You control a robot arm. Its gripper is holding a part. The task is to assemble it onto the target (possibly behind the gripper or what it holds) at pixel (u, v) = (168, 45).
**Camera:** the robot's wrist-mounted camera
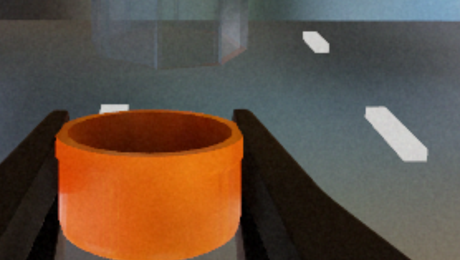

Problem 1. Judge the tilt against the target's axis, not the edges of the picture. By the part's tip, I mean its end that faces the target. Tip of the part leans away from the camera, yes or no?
Yes
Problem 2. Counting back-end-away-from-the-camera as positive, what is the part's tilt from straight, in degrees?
-9.9 degrees
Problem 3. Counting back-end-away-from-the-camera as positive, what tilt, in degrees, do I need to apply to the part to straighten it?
9.9 degrees
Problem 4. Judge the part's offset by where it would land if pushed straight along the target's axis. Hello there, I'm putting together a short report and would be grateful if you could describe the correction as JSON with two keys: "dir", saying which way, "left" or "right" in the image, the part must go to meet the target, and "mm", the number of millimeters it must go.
{"dir": "right", "mm": 2.9}
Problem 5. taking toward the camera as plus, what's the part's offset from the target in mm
+2.3 mm
